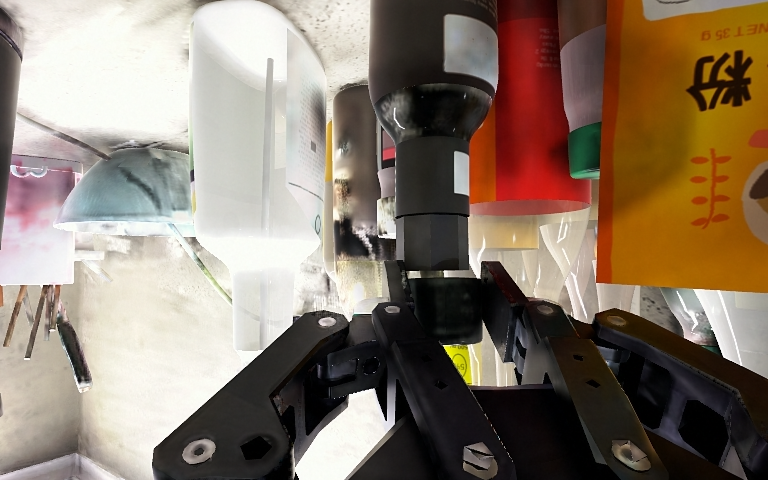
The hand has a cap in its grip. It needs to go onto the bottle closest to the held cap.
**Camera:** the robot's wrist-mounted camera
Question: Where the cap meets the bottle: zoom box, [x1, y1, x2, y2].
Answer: [330, 240, 500, 410]
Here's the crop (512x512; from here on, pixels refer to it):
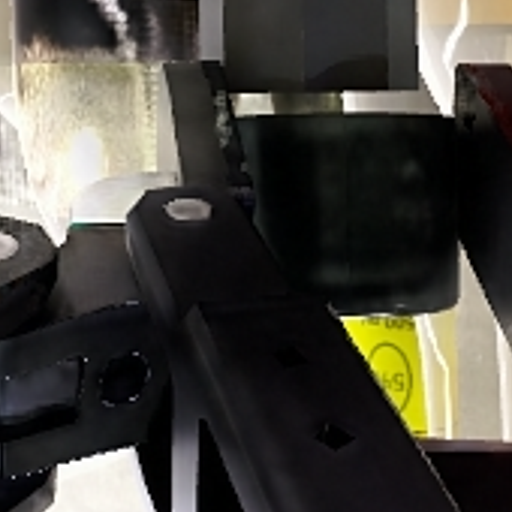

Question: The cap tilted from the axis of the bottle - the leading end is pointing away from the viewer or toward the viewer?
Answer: away

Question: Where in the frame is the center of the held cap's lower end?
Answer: (327, 117)

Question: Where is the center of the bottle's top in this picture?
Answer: (307, 92)

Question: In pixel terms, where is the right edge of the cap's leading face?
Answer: (458, 115)

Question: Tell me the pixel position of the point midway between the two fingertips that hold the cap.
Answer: (330, 134)

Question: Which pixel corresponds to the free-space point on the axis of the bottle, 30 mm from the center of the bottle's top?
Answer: (312, 322)

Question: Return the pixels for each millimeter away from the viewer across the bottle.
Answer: 0.1

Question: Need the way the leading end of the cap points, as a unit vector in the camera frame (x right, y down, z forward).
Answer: [-0.01, -0.99, 0.13]

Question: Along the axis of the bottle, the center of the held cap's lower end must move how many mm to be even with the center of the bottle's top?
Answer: 3.4 mm

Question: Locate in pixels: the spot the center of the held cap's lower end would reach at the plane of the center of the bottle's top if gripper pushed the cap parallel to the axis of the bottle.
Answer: (326, 91)

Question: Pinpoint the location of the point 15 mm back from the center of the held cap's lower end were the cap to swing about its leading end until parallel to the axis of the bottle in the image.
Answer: (329, 233)
